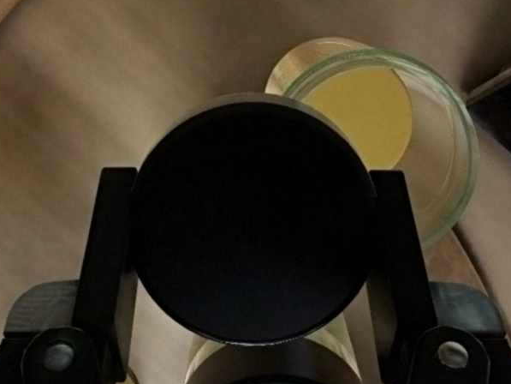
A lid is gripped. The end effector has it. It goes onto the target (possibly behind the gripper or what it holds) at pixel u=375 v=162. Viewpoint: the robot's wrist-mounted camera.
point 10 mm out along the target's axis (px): [382, 172]
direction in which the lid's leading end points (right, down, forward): [0.00, -0.15, 0.99]
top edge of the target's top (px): [377, 56]

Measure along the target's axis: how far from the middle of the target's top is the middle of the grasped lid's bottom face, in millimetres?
Can't tell exactly when looking along the axis: probably 0 to 14 mm. A side view would settle it.
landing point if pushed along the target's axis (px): [252, 204]
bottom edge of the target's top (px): [372, 265]
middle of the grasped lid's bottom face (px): [252, 210]

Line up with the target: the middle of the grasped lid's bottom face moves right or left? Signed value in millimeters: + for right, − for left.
27

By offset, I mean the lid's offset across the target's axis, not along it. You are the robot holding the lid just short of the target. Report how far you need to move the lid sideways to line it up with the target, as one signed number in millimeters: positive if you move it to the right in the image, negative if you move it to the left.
+27 mm

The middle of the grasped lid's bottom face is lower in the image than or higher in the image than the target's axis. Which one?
lower

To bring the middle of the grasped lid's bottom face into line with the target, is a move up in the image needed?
yes
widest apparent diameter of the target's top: 212 px
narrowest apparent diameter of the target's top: 203 px
